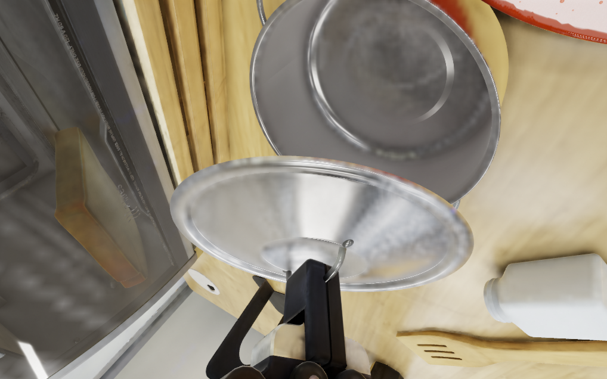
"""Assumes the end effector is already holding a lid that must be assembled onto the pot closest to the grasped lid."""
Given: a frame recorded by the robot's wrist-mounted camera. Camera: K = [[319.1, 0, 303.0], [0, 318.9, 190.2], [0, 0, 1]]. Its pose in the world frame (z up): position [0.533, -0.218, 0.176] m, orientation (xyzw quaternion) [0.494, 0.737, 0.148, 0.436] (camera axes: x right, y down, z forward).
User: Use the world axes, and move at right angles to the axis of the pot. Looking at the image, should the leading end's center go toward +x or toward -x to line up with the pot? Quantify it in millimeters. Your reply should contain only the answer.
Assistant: -x, 23.5 mm

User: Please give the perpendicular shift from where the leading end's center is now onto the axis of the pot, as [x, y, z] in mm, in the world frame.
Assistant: [-23.5, -11.5, 0.0]

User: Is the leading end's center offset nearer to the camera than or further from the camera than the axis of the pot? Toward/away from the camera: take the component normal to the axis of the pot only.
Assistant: Further

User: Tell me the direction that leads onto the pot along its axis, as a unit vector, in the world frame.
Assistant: [0.00, 0.00, -1.00]

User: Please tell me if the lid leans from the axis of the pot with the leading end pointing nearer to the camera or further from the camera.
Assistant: Nearer
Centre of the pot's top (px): (352, 126)
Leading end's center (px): (315, 241)
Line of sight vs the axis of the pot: 40.6°

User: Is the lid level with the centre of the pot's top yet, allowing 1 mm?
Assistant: No
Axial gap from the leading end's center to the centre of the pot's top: 50.8 mm
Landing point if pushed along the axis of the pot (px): (361, 170)
